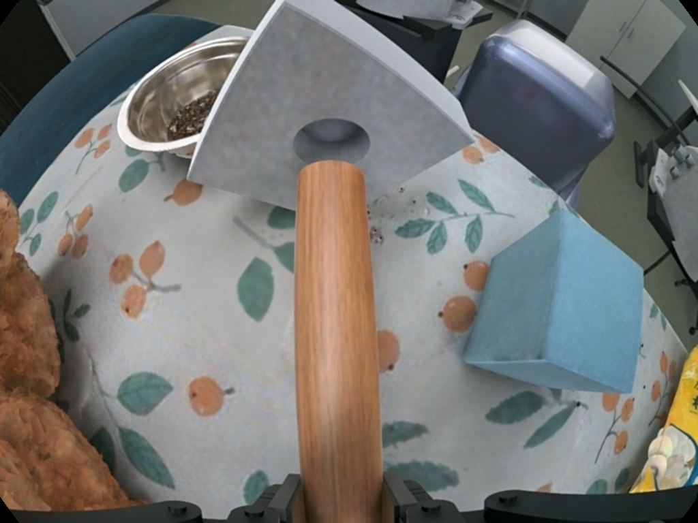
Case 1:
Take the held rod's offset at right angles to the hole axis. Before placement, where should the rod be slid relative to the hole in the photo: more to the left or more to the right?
It should be slid more to the right.
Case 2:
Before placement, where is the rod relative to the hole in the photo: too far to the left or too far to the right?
It's too far to the left.
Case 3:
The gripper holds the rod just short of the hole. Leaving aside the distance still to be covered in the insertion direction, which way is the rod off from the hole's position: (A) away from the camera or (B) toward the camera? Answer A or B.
A
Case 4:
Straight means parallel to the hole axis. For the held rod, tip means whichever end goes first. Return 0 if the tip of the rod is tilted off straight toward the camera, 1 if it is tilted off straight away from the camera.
0
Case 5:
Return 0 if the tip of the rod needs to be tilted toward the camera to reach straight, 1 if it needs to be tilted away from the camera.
1
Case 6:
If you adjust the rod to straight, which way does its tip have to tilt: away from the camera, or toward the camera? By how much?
Away from the camera, 4 degrees
